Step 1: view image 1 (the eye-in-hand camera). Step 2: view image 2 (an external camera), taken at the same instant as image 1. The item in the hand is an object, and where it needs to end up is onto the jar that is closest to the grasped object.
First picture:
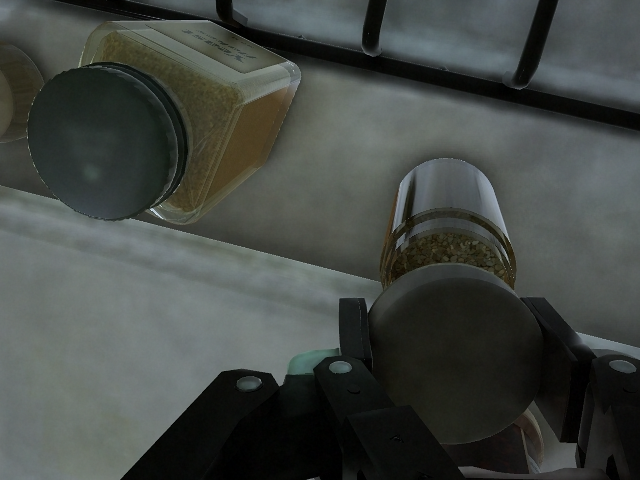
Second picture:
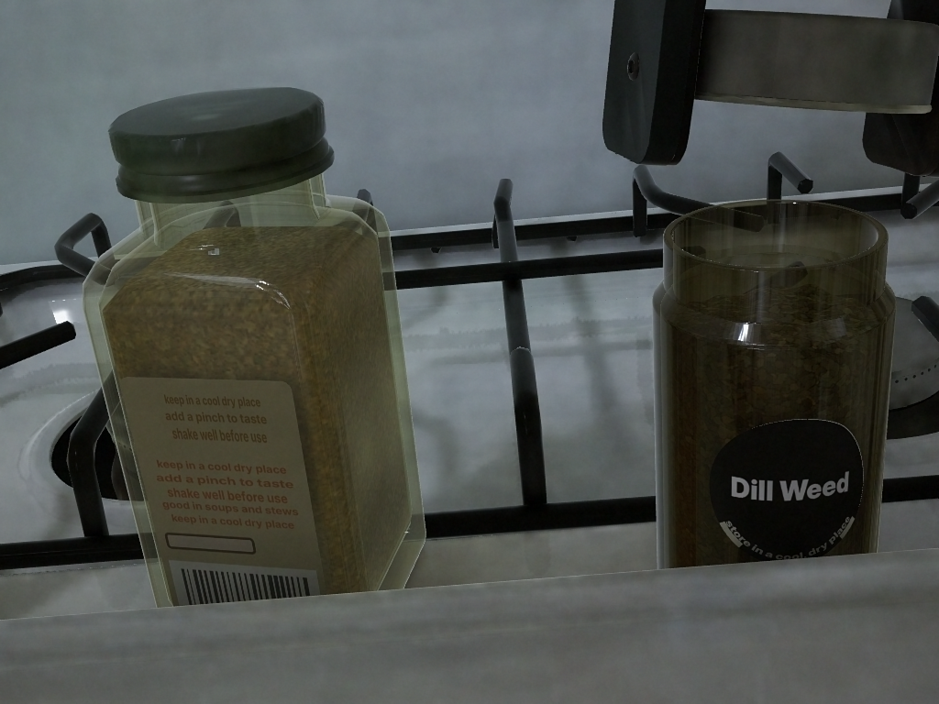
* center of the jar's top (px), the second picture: (773, 231)
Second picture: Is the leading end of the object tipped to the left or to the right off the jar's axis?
left
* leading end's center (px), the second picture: (786, 102)
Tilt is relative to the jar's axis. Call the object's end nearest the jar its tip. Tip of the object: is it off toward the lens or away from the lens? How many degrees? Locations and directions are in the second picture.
Toward the lens, 11°
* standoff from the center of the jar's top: 24 mm
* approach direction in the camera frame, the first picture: [0.18, -0.35, 0.92]
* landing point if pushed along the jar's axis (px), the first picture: (444, 302)
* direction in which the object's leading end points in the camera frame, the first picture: [0.01, -0.23, 0.97]
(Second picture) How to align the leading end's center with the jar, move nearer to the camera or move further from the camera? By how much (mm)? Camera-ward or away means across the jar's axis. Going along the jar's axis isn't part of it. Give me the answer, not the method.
5 mm further
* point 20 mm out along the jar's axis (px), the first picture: (448, 319)
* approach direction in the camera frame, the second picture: [0.09, 0.91, 0.41]
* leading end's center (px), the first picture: (445, 343)
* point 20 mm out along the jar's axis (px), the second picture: (776, 121)
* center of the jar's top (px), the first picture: (447, 288)
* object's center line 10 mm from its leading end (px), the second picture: (794, 40)
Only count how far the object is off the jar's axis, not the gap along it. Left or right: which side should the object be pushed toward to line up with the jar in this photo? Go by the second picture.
left
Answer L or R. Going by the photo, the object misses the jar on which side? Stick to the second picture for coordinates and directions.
R
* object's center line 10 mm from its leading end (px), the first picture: (452, 359)
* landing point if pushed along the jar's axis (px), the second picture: (782, 240)
